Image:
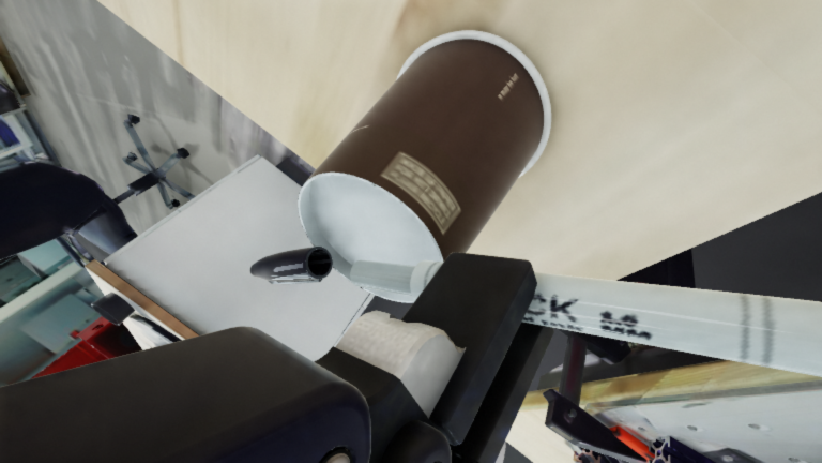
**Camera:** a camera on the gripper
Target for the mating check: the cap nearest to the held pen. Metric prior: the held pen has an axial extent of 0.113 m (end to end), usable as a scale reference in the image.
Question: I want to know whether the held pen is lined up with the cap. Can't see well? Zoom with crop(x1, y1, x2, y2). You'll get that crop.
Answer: crop(290, 180, 450, 340)
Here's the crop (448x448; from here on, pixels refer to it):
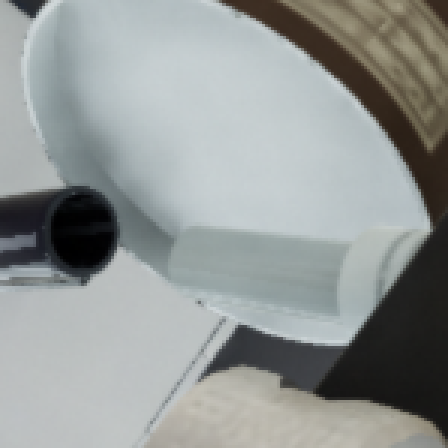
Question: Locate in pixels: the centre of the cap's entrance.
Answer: (83, 231)
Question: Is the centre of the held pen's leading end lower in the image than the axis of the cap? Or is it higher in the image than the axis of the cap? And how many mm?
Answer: lower, 5 mm
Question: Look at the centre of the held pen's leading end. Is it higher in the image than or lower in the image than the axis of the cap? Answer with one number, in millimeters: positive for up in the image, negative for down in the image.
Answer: -5
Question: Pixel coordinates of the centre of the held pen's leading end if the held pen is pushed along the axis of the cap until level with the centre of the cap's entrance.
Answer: (71, 270)
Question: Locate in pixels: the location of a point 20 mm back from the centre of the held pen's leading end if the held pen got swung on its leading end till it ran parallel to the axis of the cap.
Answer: (325, 252)
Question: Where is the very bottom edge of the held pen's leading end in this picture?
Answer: (197, 299)
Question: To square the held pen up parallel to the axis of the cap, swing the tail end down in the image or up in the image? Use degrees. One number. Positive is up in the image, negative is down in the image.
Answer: 8
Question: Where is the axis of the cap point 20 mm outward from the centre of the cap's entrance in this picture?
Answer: (179, 220)
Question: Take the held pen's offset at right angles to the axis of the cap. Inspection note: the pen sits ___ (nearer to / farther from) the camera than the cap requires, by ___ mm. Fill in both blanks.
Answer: Nearer to, 2 mm
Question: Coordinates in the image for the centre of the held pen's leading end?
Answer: (198, 261)
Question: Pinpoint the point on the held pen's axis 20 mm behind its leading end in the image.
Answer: (326, 279)
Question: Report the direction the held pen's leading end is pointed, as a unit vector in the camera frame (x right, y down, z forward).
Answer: [-0.77, -0.02, 0.64]
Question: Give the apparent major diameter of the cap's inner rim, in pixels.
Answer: 75 px
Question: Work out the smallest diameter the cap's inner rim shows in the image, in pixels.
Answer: 63 px
